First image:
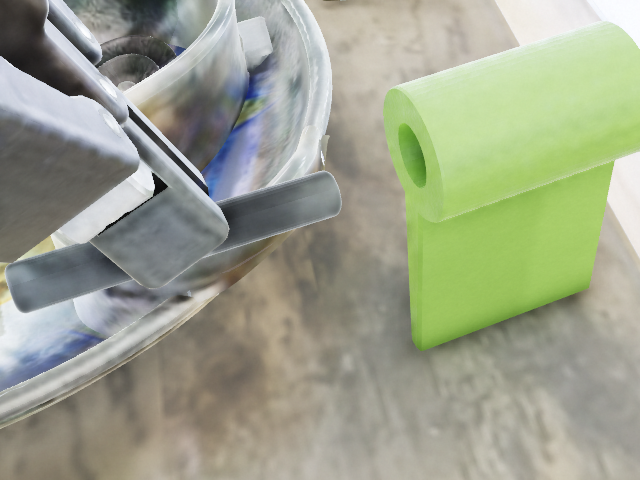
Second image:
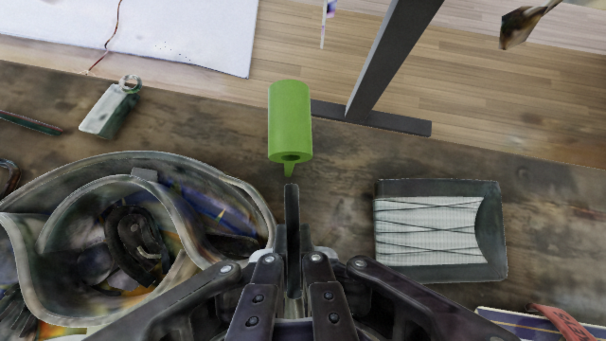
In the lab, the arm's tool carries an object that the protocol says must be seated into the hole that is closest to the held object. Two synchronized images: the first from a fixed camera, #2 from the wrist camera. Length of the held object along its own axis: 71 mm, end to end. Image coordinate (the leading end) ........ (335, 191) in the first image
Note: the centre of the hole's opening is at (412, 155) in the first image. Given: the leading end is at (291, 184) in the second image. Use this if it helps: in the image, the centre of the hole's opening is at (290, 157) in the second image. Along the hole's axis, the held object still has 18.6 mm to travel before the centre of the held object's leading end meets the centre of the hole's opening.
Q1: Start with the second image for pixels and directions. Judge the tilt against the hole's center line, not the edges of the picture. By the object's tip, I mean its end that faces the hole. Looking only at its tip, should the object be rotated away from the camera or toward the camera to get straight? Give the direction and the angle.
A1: Toward the camera, 2°
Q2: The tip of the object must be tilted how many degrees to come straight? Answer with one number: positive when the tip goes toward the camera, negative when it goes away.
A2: +2°
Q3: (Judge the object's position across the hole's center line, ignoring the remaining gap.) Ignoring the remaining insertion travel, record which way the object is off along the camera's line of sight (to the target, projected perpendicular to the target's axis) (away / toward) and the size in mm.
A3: Away, 2.7 mm
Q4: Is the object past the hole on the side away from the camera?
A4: Yes
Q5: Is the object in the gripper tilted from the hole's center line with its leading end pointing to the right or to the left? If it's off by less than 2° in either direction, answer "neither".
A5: neither
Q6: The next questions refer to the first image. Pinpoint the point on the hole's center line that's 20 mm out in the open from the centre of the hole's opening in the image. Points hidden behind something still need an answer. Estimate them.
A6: (328, 183)
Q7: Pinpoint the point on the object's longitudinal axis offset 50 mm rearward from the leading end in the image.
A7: (112, 259)
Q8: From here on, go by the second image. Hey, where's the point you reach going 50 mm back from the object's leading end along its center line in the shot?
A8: (293, 260)
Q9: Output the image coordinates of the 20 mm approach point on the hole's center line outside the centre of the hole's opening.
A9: (291, 186)
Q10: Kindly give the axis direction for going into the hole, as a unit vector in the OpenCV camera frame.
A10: [-0.04, -0.97, 0.22]
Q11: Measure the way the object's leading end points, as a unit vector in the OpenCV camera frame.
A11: [-0.04, -0.97, 0.26]
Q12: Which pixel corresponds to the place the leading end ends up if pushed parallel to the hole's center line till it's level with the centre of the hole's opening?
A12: (290, 159)
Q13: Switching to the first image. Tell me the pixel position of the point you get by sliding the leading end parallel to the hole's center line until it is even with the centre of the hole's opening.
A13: (412, 165)
